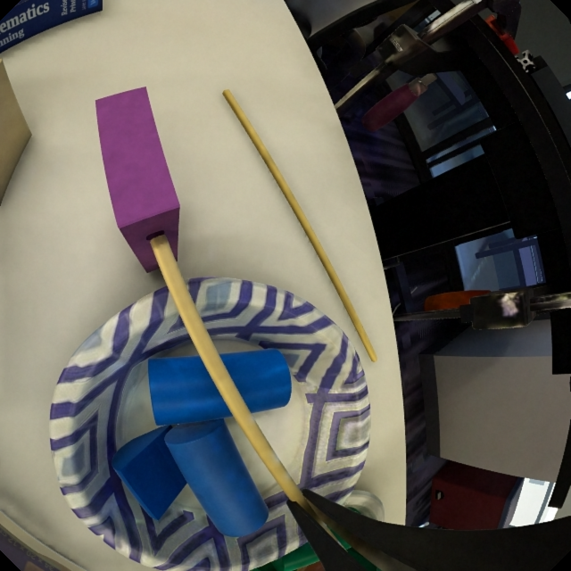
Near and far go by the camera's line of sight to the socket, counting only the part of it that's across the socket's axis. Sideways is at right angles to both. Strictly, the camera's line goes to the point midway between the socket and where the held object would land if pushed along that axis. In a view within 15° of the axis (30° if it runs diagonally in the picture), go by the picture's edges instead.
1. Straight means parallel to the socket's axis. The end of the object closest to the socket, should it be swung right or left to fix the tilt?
It should be swung right.
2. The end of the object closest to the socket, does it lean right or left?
It leans left.
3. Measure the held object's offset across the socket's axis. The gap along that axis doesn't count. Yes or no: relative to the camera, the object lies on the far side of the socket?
No
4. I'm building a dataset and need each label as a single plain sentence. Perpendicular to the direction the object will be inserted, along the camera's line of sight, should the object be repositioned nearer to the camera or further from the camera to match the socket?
It should be repositioned further from the camera.
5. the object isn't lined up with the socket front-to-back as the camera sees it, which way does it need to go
back, away from the camera
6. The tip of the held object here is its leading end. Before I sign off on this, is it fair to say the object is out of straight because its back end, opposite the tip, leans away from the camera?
No
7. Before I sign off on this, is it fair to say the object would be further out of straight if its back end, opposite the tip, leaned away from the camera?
No
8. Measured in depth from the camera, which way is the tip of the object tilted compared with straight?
Away from the camera
